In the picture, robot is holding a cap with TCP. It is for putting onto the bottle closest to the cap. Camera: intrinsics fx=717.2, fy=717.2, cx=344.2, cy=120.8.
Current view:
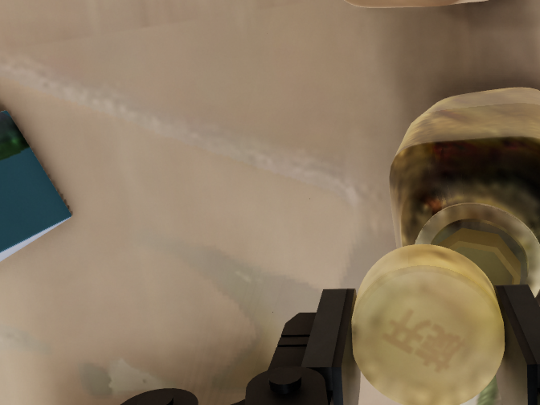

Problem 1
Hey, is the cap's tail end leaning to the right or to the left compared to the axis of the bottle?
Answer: right

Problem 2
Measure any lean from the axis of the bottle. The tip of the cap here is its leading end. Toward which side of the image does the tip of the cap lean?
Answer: Left

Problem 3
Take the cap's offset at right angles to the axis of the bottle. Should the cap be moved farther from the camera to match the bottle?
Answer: Yes

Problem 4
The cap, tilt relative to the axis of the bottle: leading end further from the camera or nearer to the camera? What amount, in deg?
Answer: 7.8° further

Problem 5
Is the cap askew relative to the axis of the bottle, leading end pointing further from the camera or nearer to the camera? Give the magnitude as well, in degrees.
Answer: 7.8° further
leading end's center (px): (425, 311)
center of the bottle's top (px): (471, 286)
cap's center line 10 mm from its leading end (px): (428, 328)
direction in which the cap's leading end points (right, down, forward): [0.06, -0.07, 1.00]
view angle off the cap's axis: 19.2°
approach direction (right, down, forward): [0.23, -0.17, 0.96]
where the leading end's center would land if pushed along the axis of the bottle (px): (442, 253)
